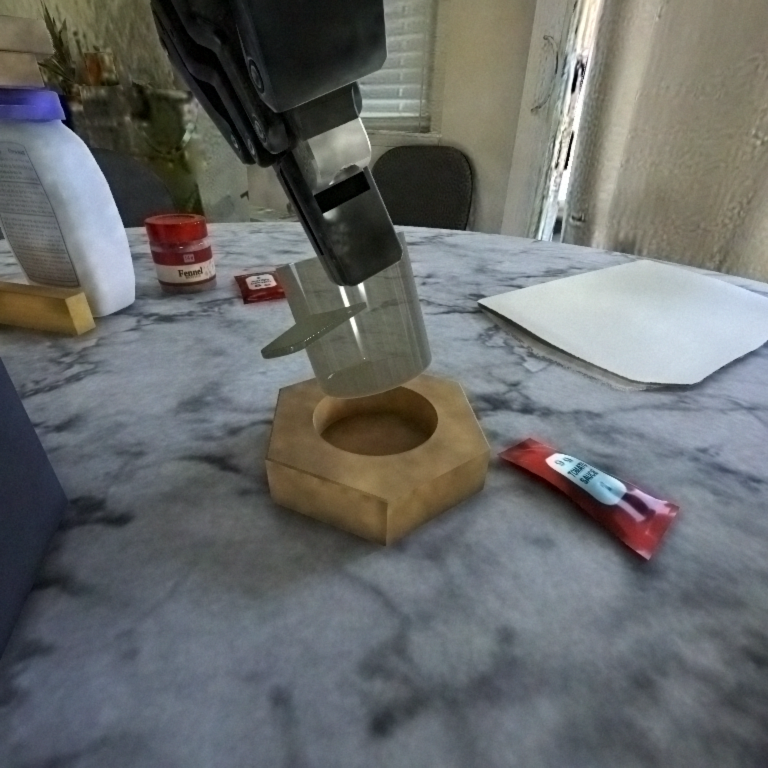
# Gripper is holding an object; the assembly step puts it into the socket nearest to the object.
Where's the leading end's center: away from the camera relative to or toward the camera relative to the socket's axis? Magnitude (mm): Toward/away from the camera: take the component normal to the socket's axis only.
0.3 mm toward

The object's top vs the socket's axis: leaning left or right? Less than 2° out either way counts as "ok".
Left

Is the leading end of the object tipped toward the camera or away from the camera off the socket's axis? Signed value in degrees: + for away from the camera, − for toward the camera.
-12.3

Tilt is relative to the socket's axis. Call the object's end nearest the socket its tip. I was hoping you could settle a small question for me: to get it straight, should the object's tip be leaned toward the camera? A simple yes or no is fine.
No

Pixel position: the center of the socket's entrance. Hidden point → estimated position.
(375, 414)

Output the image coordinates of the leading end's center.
(377, 375)

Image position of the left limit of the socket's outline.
(313, 413)

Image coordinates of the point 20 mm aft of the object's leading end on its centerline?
(362, 325)

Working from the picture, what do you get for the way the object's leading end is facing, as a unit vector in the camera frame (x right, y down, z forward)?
[0.27, 0.91, 0.32]

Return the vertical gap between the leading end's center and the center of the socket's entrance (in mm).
18.3

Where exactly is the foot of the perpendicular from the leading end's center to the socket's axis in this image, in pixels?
(376, 375)

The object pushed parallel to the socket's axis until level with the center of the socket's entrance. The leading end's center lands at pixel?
(376, 415)
